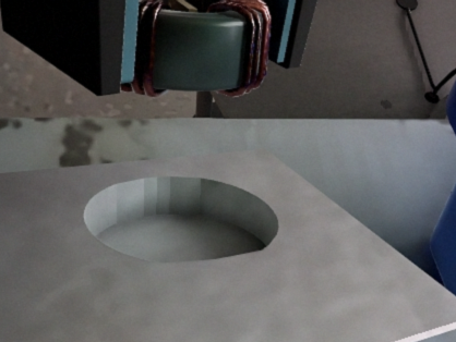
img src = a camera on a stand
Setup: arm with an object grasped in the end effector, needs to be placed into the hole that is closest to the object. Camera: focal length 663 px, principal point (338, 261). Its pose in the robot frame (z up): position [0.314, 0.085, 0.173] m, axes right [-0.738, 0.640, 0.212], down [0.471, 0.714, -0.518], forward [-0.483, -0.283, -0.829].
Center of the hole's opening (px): (184, 215)
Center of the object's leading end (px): (172, 77)
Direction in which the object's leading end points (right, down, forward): [-0.15, 0.86, 0.50]
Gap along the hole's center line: 29.1 mm
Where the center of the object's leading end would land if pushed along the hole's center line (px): (168, 206)
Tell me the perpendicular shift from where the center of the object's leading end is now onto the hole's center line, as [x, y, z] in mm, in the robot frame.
[-0.8, 5.1, 1.8]
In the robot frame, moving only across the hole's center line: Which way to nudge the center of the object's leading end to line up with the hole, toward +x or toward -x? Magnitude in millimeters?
0.8 mm -x
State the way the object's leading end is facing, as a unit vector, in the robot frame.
[0.27, 0.38, -0.89]
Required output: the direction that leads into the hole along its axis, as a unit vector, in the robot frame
[0.28, 0.36, -0.89]
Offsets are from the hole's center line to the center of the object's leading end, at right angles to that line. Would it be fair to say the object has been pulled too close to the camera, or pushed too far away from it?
pushed
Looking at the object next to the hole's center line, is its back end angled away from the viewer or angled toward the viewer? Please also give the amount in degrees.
0.4° away
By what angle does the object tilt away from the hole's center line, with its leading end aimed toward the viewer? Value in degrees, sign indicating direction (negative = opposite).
0.4
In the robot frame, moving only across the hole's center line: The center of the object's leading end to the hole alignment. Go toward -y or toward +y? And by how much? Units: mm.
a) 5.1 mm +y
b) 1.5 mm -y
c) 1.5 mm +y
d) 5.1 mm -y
a
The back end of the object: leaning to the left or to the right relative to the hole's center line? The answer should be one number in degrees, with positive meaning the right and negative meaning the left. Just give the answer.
-0.7
